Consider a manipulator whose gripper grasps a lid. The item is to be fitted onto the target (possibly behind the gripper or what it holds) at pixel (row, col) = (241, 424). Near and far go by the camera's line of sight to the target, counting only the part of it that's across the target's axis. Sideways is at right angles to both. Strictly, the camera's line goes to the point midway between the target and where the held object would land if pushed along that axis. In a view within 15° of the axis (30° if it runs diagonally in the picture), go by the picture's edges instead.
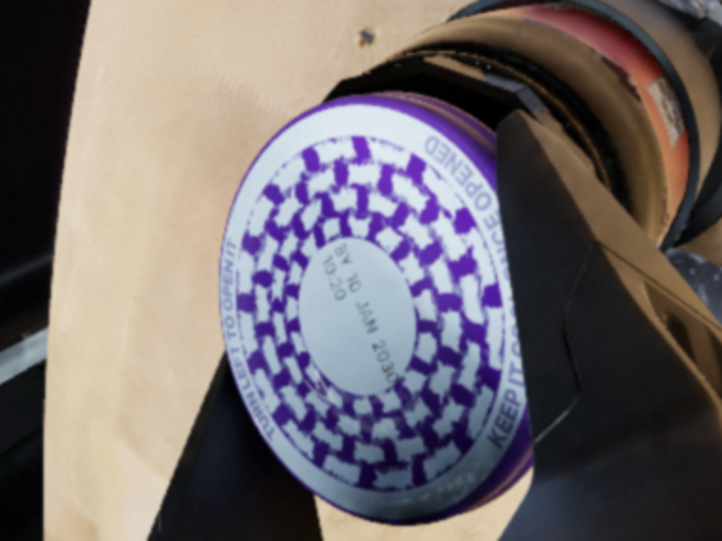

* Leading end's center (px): (382, 311)
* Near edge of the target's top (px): (556, 131)
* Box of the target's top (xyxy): [280, 62, 599, 395]
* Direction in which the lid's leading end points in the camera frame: [0.65, -0.13, 0.75]
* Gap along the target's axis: 0.015 m
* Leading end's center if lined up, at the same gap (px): (382, 273)
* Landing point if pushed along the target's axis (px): (423, 276)
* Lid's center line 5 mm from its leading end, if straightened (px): (366, 325)

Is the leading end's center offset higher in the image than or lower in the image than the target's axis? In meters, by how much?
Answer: 0.004 m lower

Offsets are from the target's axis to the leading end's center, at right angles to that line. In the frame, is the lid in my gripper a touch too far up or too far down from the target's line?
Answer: down

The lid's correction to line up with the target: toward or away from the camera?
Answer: Toward

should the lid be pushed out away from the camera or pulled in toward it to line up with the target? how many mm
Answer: pulled in toward the camera, 5 mm
